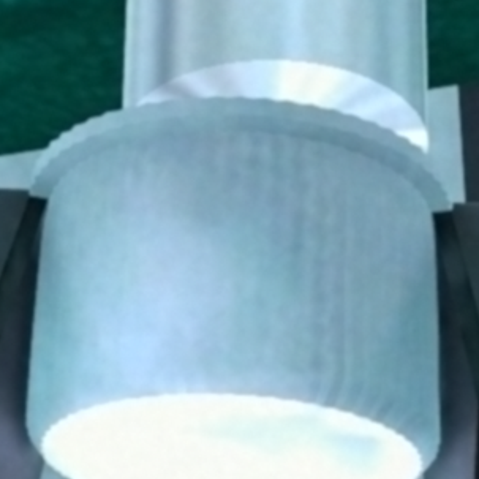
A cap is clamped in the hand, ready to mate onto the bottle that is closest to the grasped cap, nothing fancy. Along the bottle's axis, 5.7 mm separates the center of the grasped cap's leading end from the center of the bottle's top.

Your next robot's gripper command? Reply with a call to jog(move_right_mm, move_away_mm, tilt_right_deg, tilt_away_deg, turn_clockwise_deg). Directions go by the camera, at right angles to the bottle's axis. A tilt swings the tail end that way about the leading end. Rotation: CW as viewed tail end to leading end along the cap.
jog(2.8, 1.6, 1, -4, 0)
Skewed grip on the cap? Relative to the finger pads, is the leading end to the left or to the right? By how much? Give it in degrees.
0°
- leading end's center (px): (239, 196)
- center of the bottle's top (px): (274, 148)
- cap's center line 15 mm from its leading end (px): (233, 371)
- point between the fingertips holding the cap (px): (236, 334)
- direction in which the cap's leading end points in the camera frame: [0.06, -0.83, 0.55]
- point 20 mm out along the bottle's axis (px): (272, 367)
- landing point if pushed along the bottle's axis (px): (241, 138)
